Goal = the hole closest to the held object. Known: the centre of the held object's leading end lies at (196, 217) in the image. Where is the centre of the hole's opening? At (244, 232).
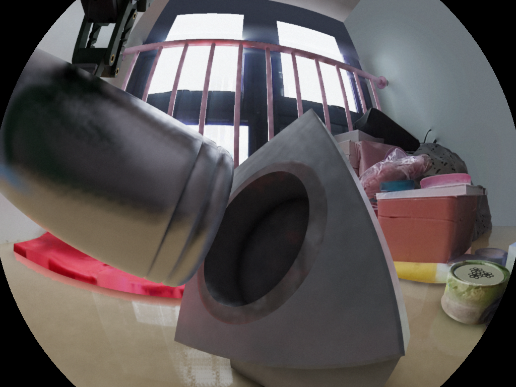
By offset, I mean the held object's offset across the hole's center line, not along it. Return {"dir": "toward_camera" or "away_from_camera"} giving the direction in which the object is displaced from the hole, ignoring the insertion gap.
{"dir": "away_from_camera"}
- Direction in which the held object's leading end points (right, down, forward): [0.76, 0.42, 0.49]
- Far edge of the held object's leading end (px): (185, 208)
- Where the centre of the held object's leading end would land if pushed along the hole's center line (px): (231, 237)
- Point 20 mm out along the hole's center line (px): (208, 210)
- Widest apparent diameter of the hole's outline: 148 px
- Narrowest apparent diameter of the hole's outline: 86 px
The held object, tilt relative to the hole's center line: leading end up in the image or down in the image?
Up
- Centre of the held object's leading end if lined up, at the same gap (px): (207, 209)
